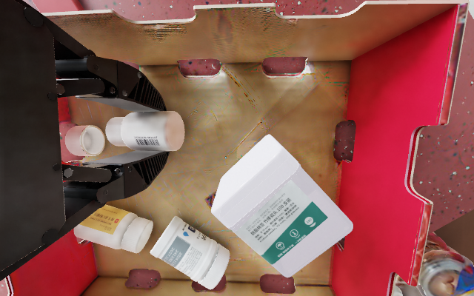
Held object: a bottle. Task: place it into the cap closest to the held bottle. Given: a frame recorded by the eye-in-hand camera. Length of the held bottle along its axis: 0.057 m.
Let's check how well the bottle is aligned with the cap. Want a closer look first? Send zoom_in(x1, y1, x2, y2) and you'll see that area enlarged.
zoom_in(0, 0, 230, 230)
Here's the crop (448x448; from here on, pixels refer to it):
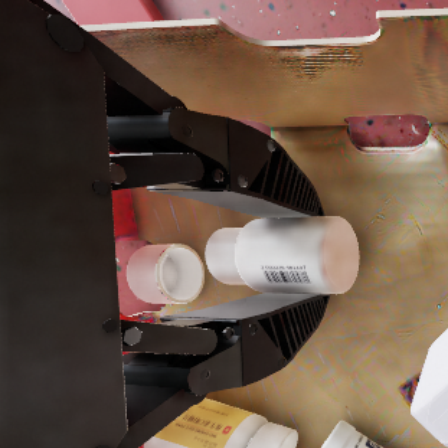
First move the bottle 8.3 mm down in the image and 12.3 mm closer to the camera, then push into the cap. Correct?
Not yet. That move goes the wrong way. Swing the bottle's rear end 8° farther from the camera, pivoting on its leading end. Shift the bottle 8.3 mm down in the image and 12.3 mm farther from the camera. Then push it straight in.
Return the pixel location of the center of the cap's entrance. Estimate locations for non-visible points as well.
[182, 274]
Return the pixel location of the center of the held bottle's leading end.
[229, 256]
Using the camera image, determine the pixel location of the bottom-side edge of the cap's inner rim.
[184, 300]
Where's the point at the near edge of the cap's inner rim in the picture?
[159, 274]
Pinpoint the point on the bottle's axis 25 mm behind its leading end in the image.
[277, 255]
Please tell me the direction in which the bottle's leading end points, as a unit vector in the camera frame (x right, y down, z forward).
[-0.98, -0.01, 0.20]
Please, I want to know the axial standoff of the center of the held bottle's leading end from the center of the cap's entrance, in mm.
34.4
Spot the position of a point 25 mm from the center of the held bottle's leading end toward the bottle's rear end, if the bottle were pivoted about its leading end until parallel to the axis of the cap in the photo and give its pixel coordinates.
[281, 255]
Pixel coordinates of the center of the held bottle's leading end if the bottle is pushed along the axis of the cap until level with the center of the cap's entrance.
[159, 257]
